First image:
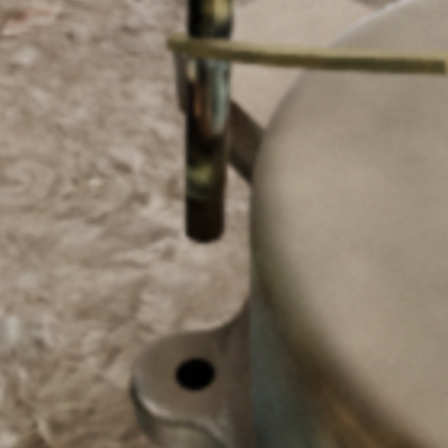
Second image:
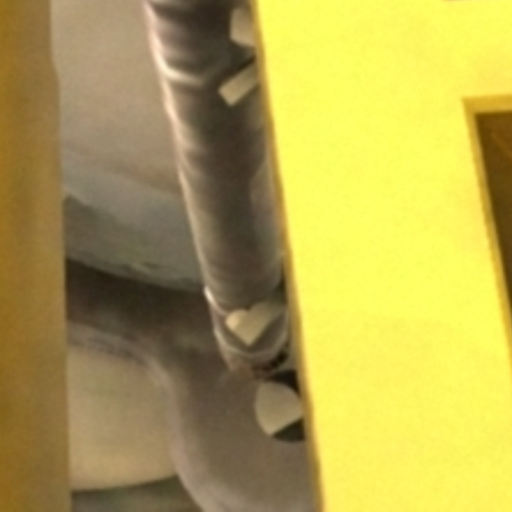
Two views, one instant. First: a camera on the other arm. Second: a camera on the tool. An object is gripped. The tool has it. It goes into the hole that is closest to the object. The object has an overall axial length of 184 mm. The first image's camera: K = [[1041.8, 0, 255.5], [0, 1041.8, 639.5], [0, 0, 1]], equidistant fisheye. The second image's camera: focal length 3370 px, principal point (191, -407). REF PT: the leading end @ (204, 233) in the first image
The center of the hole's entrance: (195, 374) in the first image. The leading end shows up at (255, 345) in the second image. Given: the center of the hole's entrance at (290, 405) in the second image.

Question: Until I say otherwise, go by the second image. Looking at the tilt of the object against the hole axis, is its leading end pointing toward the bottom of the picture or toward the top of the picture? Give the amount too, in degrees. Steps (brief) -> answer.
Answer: Leading end at (255, 345)
50 mm back along its center line: (231, 206)
If it were straight, that would be at (382, 254)
The difference has a component of 47.7 px toward the top of the picture
At about 16.36 px/mm, that's 47.7 / 16.36 = 2.9 mm
Its tail end leans asin(2.9 / 50) = 3° that way, so its leading end points toward the bottom of the picture
Final answer: down, 3°
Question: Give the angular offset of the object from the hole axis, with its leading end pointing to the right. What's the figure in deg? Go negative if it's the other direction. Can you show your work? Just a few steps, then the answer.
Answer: Leading end at (255, 345)
50 mm back along its center line: (231, 206)
If it were straight, that would be at (382, 254)
The difference has a component of 148.6 px to the left
At about 16.08 px/mm, that's 148.6 / 16.08 = 9.2 mm
Its tail end leans asin(9.2 / 50) = 11° that way, so its leading end points to the right
Final answer: 11
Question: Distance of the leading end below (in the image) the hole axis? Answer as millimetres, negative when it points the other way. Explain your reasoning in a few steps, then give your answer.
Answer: Leading end at (255, 345), hole at (290, 405)
Gap along the axis ≈ 24.2 mm
Pushed straight in, it lands at (209, 378)
Its miss has a component of 26.6 px toward the top of the picture
Scale that way ≈ 12.44 px/mm
Offset = 26.6 / 12.44 = 2.1 mm
Final answer: -2.1
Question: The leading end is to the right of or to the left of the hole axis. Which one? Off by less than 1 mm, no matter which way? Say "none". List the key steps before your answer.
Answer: Leading end at (255, 345), hole at (290, 405)
Gap along the axis ≈ 24.2 mm
Pushed straight in, it lands at (209, 378)
Its miss has a component of 81.0 px to the left
Scale that way ≈ 12.07 px/mm
Offset = 81.0 / 12.07 = 6.7 mm
Final answer: left
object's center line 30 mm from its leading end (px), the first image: (210, 35)
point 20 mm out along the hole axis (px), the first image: (184, 291)
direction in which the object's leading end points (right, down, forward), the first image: [-0.05, 0.50, 0.87]
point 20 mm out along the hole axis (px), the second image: (333, 381)
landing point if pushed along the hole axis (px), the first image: (214, 339)
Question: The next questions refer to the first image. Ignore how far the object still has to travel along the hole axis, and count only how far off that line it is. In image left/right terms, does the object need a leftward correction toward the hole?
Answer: Yes
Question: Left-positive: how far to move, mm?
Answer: 3.5 mm
